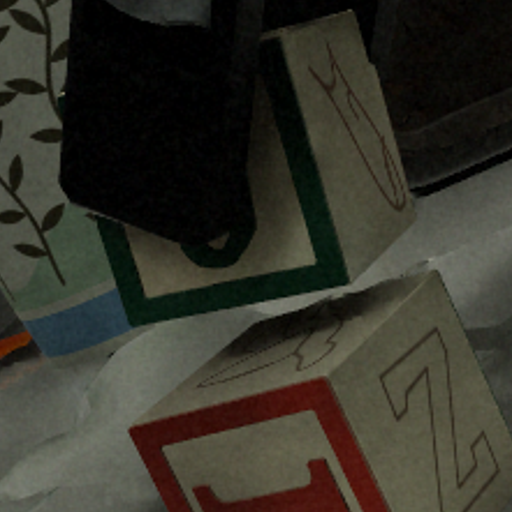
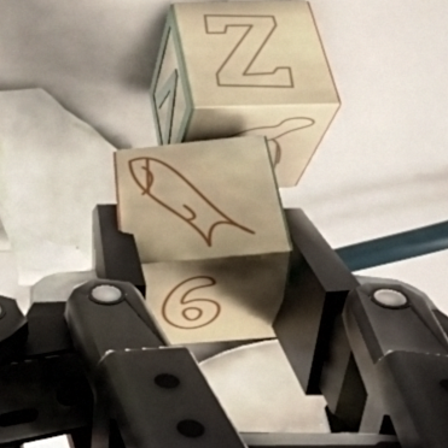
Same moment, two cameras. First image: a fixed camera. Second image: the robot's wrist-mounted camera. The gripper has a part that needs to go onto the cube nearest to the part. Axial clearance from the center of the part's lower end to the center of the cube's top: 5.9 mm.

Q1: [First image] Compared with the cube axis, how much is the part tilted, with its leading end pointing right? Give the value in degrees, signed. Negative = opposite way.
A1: -9
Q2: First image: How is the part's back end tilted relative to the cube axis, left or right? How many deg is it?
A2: Right, 9 degrees
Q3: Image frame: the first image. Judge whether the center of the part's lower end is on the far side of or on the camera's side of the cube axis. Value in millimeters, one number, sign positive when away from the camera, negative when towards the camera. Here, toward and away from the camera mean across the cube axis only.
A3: +13
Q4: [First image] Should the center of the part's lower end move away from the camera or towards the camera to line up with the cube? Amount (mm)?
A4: Towards, 13 mm
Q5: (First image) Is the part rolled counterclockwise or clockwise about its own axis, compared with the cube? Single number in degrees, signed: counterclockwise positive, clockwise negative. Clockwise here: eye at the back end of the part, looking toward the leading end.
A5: +11
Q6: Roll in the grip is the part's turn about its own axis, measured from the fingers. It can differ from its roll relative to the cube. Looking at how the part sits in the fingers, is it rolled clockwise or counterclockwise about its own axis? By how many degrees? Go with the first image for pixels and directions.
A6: Counterclockwise, 10 degrees
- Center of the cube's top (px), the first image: (285, 344)
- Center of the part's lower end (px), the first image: (281, 272)
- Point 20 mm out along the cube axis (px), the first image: (213, 194)
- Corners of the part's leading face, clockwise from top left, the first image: (129, 329), (224, 260), (418, 220), (351, 286)
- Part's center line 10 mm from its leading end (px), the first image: (259, 198)
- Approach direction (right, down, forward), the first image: [0.41, 0.89, 0.20]
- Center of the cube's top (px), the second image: (248, 151)
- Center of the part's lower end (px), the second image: (189, 190)
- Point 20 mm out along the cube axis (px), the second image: (266, 230)
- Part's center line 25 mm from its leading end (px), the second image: (202, 284)
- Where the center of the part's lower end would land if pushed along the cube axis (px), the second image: (184, 167)
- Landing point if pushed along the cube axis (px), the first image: (300, 312)
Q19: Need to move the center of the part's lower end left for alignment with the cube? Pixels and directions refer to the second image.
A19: No
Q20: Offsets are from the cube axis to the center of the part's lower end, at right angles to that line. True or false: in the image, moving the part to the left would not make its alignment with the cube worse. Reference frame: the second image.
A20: False
